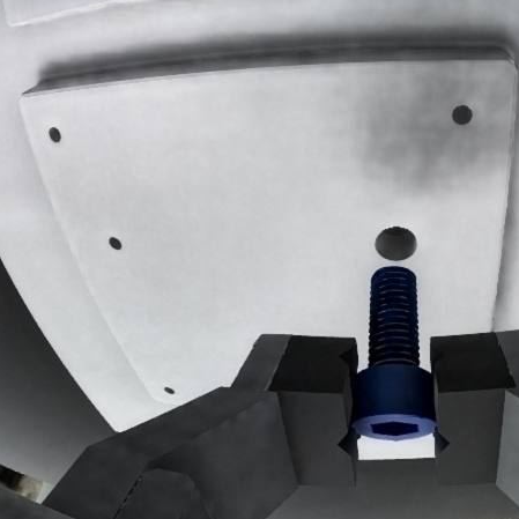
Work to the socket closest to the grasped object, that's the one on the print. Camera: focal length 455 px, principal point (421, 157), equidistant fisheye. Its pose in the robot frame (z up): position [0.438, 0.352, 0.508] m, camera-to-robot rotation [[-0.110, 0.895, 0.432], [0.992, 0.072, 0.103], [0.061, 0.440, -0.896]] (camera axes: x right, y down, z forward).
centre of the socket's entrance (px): (396, 244)
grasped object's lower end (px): (393, 277)
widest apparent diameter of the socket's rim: 41 px
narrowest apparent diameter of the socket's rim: 33 px
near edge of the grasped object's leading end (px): (393, 263)
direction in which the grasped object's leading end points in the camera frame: [-0.04, -0.61, 0.79]
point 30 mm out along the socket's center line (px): (399, 353)
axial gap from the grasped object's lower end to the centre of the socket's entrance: 16.3 mm
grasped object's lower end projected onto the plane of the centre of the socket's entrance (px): (392, 226)
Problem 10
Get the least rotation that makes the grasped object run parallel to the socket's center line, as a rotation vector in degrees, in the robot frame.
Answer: [0, -11, 0]
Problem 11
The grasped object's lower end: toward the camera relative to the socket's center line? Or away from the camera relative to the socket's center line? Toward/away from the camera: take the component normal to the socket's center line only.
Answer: toward
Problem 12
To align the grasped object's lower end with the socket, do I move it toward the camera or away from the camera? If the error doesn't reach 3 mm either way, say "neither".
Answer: away
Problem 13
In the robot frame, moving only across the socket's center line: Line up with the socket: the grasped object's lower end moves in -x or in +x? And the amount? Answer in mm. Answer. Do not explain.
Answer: +x, 4.7 mm
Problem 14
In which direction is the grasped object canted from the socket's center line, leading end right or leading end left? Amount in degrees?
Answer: right, 1°
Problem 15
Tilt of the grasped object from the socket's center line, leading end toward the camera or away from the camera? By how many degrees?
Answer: toward, 11°
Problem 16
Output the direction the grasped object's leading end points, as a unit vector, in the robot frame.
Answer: [-0.20, 0.00, -0.98]
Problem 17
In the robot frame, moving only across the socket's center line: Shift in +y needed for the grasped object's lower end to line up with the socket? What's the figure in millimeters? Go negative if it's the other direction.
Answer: 1.1
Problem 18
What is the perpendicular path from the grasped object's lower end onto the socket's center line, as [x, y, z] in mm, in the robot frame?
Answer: [4.7, 1.1, 0.0]
